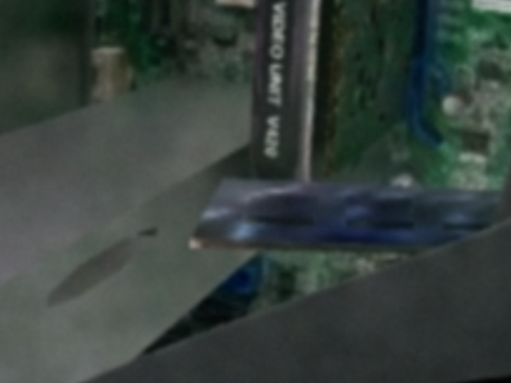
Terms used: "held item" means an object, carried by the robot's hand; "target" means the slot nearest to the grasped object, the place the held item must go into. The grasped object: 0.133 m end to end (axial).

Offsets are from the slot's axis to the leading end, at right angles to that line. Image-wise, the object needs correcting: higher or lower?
Lower
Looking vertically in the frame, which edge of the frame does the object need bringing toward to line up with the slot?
The bottom edge
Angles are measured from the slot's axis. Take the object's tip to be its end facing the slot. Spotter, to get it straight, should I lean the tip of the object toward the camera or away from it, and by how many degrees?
Away from the camera, 13.1°
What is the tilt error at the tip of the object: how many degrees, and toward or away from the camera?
13.1° toward the camera
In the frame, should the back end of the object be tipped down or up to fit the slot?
down
